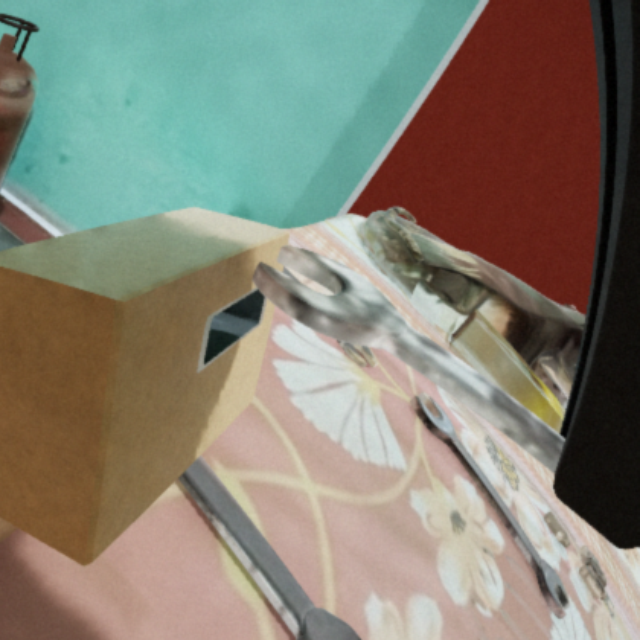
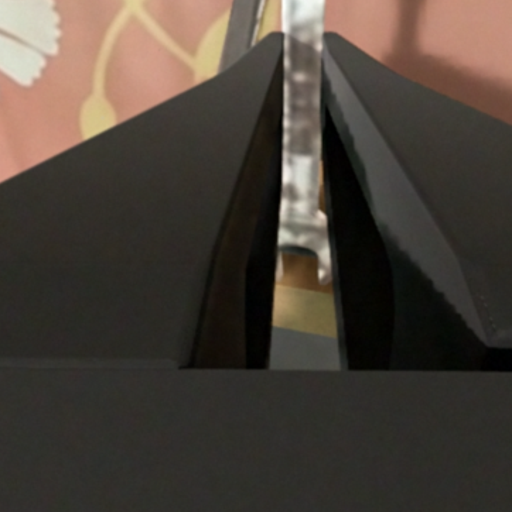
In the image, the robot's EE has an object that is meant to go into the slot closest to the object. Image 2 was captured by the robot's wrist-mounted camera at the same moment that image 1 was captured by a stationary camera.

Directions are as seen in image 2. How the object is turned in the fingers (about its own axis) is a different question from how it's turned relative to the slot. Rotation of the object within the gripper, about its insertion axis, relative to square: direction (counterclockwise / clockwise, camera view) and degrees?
clockwise, 6°
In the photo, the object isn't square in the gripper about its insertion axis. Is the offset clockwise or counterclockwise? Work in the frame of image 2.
Clockwise
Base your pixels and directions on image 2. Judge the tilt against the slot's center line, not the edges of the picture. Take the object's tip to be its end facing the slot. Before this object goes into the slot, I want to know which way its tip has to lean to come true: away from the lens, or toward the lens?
Away from the lens
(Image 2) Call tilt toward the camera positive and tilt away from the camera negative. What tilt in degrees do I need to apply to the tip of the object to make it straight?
-9°
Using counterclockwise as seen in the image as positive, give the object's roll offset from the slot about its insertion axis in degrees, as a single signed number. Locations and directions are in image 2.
7
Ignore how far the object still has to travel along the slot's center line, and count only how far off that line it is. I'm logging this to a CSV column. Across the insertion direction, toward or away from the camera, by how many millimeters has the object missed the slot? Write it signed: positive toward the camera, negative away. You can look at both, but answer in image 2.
11.6
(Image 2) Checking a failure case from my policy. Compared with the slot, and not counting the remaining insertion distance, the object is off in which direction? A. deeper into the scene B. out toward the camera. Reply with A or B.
B
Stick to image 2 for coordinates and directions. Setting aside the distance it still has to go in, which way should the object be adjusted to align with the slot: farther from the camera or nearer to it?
Farther
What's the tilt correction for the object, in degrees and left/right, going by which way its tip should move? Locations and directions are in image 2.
8° right
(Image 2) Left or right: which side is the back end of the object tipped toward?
Right
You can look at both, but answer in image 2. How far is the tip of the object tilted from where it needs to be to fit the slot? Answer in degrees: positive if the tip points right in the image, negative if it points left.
-8°
